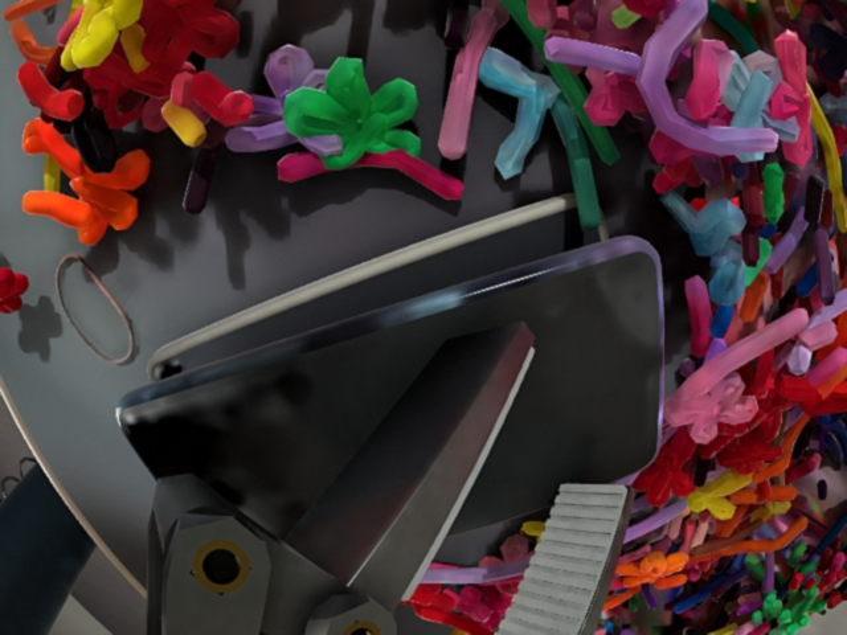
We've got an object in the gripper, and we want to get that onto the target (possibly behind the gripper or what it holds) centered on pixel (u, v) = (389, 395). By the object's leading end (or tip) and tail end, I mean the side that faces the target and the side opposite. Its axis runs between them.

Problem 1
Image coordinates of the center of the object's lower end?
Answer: (394, 441)
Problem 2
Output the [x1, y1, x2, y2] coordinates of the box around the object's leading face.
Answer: [116, 228, 650, 555]
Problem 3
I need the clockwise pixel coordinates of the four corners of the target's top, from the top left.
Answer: (136, 362), (600, 188), (633, 405), (250, 523)
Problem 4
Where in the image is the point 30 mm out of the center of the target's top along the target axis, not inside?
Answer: (389, 455)
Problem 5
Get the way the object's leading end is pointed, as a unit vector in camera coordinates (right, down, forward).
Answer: [-0.07, -0.36, 0.93]
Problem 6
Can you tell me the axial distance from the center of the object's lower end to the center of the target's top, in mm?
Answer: 16
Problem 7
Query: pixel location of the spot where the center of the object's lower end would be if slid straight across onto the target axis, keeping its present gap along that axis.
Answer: (389, 424)
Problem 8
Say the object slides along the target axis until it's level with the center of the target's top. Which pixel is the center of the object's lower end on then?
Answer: (393, 410)
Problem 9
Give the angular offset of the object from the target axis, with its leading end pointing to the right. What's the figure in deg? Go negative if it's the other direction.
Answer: 0.0
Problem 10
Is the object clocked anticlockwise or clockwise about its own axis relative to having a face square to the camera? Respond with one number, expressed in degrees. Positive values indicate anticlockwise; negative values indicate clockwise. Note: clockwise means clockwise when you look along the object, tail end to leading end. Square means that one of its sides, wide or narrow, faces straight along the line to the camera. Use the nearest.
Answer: 18.5
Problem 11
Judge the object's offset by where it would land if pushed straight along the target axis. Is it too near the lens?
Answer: No
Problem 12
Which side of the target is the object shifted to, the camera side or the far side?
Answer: The far side, 6 mm.
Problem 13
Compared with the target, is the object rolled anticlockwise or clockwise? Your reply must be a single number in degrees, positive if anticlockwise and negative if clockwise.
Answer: -2.5
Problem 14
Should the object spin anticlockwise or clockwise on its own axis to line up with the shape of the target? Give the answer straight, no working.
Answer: Anticlockwise
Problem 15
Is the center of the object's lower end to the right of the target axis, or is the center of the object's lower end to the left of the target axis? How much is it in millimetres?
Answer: 1 mm right
